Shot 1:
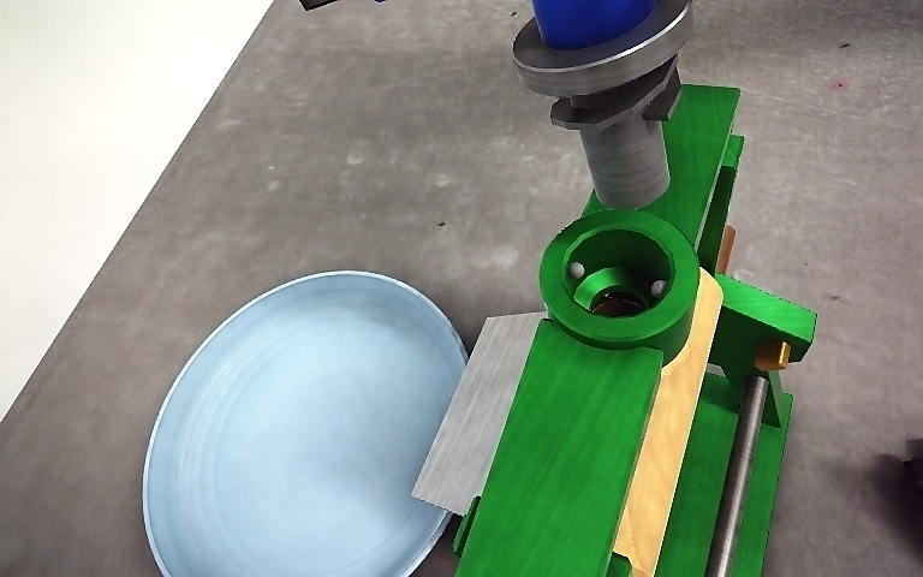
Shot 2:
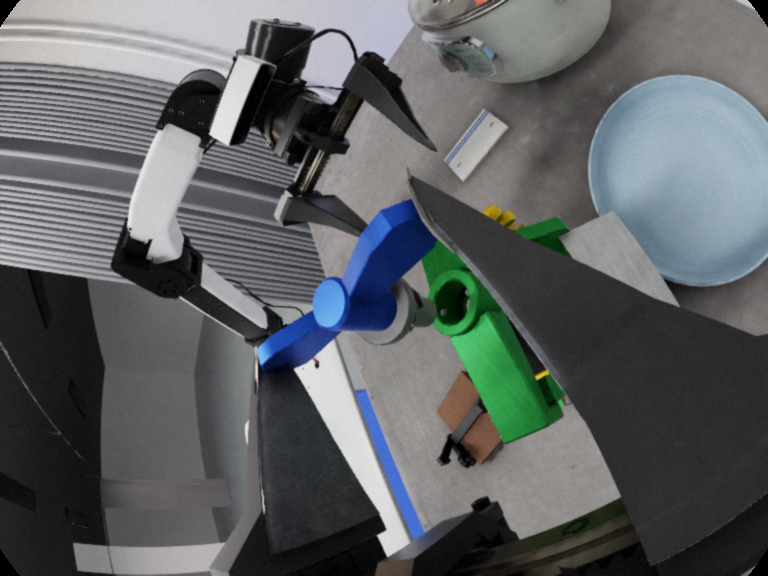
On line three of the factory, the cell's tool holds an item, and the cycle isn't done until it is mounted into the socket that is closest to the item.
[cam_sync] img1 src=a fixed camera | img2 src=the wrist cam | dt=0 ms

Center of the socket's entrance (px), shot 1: (616, 269)
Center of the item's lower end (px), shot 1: (633, 192)
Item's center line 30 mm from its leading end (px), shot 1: (596, 21)
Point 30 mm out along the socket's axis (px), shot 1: (609, 163)
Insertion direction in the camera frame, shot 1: [0.26, 0.50, 0.83]
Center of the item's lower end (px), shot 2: (425, 312)
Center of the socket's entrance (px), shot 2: (450, 301)
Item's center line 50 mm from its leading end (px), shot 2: (334, 304)
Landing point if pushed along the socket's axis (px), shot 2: (452, 315)
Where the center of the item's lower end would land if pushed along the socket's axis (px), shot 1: (634, 247)

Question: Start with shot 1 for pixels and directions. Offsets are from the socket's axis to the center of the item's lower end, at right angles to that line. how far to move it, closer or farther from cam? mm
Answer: closer, 4.8 mm

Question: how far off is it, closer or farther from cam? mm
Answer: farther, 4.8 mm

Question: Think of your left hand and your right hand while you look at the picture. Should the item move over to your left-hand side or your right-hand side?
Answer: It should move over to the left-hand side.

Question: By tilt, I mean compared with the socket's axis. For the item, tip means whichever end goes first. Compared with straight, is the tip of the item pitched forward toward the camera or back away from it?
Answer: The tip is pitched forward toward the camera.

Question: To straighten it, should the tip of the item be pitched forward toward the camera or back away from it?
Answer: The tip should be pitched back away from the camera.

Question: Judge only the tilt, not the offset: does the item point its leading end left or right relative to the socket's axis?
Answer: Right

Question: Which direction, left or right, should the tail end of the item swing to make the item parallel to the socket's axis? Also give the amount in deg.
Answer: Right, 8°

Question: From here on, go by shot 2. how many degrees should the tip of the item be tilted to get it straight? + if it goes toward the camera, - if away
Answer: +14°

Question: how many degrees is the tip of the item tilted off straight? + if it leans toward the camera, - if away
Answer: -14°
